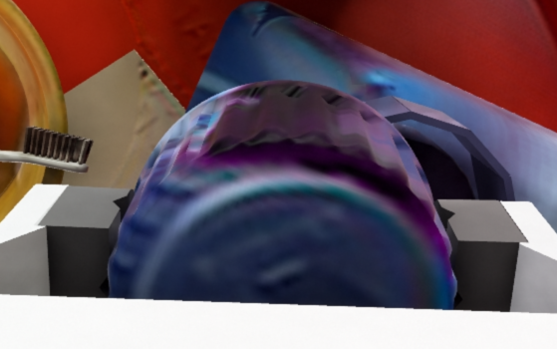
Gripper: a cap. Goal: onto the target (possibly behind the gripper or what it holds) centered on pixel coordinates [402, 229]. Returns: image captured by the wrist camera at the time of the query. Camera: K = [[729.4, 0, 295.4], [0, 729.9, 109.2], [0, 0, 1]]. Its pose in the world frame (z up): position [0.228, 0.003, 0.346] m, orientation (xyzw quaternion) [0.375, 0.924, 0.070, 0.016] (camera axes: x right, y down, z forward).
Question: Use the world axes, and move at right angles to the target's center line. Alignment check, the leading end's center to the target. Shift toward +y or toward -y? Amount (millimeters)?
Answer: 17.8 mm +y
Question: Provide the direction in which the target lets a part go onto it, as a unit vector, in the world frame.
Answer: [0.00, 0.00, -1.00]
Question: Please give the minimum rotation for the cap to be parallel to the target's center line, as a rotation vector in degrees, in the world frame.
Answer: [4, -4, 0]
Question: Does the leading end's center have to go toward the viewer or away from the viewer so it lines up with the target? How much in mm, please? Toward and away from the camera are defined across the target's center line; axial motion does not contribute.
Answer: 10.0 mm away
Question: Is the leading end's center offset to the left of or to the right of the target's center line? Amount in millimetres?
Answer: 19.3 mm left
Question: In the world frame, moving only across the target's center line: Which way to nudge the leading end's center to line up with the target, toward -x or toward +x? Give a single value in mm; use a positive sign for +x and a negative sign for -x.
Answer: -12.5
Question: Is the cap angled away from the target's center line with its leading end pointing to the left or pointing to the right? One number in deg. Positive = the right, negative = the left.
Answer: 2
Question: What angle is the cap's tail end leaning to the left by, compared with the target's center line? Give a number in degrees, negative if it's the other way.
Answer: 2
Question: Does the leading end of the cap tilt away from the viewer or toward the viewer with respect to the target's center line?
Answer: Toward
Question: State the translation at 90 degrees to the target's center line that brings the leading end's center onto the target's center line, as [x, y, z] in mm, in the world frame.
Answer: [-12.5, 17.8, 0.0]
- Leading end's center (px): (283, 225)
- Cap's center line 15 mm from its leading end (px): (282, 267)
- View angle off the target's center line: 20 degrees
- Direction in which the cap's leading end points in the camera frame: [-0.01, -0.24, 0.97]
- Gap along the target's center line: 10.2 mm
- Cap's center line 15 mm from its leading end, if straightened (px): (283, 257)
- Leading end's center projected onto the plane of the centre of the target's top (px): (282, 208)
